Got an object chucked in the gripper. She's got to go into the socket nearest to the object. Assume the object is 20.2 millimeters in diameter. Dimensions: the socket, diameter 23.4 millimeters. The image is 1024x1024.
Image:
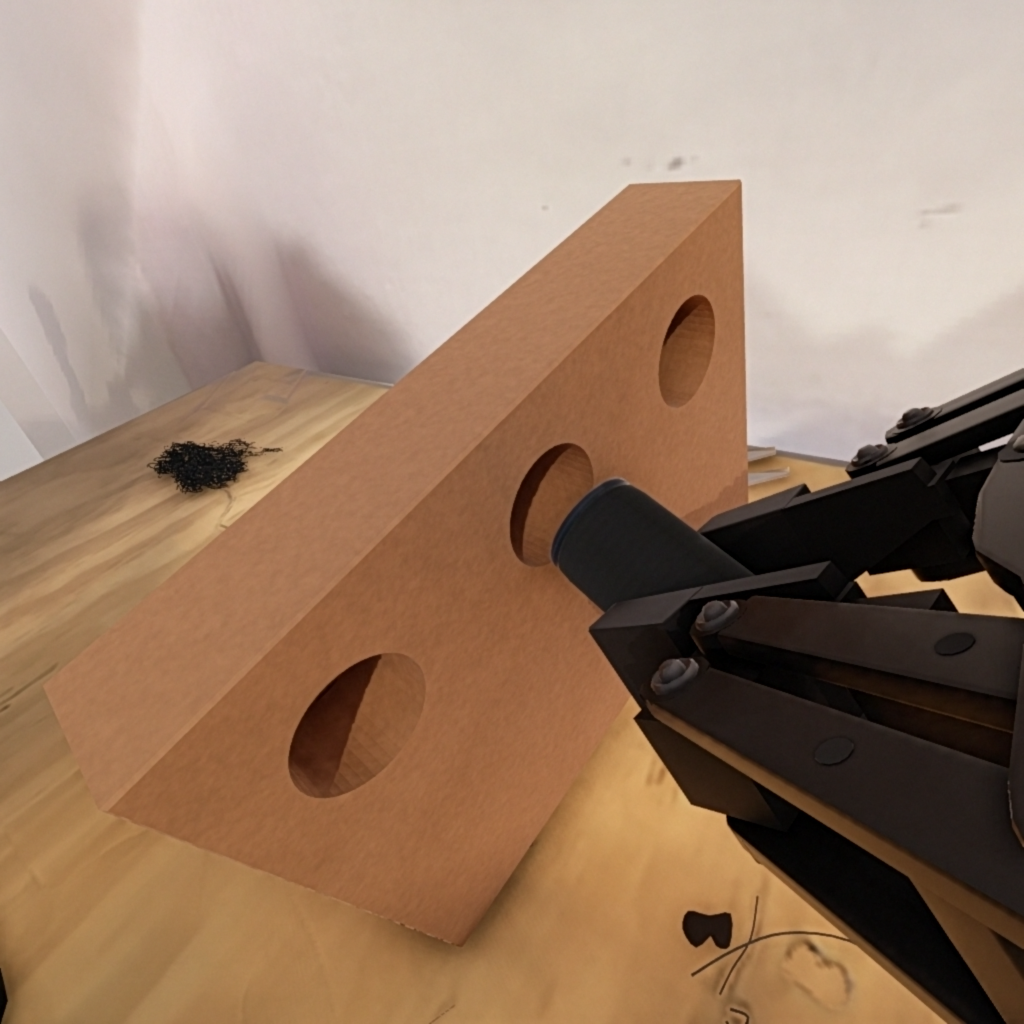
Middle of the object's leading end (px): [588, 521]
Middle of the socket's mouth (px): [554, 506]
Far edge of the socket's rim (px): [585, 519]
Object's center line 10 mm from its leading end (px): [631, 557]
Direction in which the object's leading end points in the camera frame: [-0.67, -0.59, 0.45]
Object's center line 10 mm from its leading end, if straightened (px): [636, 541]
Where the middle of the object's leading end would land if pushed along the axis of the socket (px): [562, 511]

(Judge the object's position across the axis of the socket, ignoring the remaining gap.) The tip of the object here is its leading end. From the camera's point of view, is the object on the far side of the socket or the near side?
The far side

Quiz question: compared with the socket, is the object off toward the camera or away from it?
Away from it

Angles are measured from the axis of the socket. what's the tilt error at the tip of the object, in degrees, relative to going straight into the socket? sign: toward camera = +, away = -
+9°

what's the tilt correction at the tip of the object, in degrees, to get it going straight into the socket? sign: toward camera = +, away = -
-9°

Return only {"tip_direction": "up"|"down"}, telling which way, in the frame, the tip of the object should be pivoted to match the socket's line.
{"tip_direction": "down"}
